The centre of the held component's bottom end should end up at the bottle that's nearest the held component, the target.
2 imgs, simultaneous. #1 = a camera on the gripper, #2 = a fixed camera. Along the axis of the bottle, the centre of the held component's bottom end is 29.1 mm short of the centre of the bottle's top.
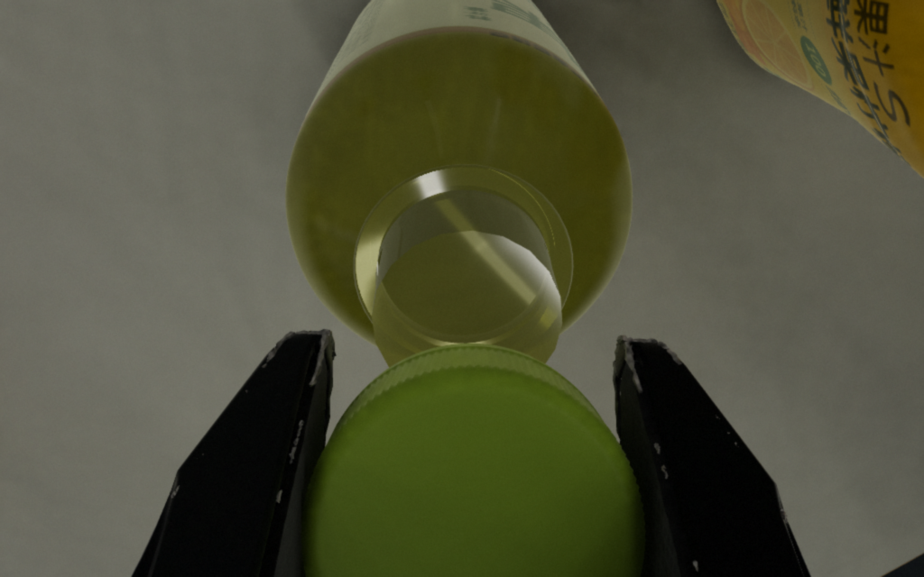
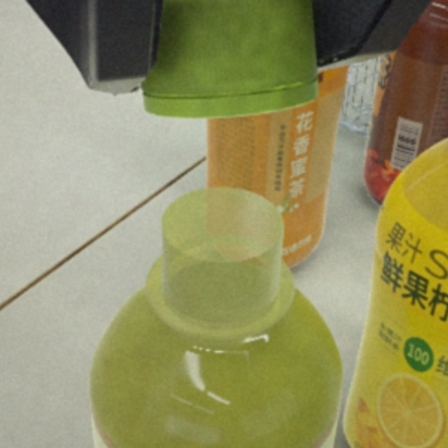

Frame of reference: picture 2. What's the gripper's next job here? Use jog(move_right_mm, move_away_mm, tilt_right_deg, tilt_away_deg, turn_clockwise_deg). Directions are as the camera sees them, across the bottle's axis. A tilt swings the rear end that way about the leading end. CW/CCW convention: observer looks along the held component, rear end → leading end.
jog(-1.0, 4.5, 7, -20, 0)
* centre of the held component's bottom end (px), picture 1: (470, 487)
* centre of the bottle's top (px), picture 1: (467, 320)
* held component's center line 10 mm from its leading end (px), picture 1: (472, 515)
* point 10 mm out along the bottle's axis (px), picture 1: (469, 357)
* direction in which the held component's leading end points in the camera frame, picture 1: [-0.01, -0.04, 1.00]
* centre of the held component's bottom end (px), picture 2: (232, 103)
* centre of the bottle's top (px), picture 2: (223, 222)
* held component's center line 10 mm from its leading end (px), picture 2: (226, 42)
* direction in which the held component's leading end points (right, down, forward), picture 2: [0.07, 0.95, 0.29]
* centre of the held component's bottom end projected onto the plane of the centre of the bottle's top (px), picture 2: (228, 236)
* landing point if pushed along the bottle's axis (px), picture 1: (463, 352)
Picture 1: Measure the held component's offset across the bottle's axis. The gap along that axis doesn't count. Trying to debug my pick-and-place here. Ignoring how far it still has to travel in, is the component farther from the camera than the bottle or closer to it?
Farther
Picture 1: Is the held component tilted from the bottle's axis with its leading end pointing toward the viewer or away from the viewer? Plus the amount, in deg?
away, 22°
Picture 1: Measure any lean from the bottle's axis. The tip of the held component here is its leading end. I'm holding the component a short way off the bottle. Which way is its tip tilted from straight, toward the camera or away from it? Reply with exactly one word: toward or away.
away
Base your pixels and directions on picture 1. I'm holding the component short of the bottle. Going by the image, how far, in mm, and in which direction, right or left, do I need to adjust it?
0.7 mm, right
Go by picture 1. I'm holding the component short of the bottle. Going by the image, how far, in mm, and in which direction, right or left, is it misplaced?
0.7 mm, left
